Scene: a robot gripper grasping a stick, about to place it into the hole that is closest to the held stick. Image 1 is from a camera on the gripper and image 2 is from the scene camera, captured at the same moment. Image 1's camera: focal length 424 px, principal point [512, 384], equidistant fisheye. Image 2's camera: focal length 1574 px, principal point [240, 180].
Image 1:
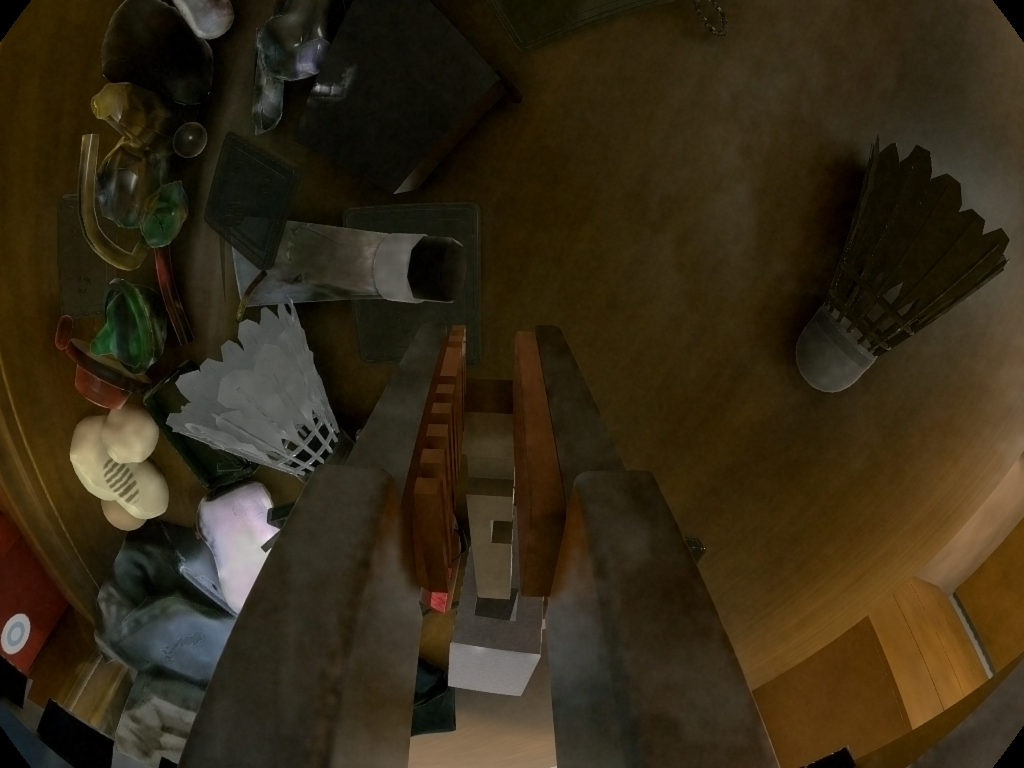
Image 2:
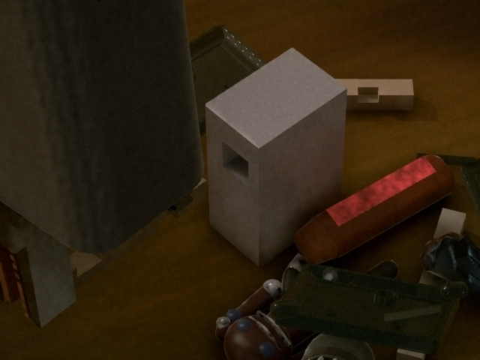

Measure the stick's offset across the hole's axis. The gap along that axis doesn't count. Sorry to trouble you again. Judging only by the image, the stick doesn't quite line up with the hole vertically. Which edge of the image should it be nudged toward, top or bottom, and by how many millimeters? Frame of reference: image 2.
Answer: Bottom, 2.0 mm
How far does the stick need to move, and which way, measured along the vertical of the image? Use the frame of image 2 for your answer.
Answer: 2.0 mm toward the bottom
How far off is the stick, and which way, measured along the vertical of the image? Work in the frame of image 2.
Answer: 2.0 mm toward the top
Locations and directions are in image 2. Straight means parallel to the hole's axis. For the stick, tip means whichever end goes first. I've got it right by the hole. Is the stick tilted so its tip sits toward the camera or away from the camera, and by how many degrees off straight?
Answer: Tip away from the camera, 11°
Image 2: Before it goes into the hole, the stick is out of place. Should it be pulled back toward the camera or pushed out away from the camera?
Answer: Pushed out
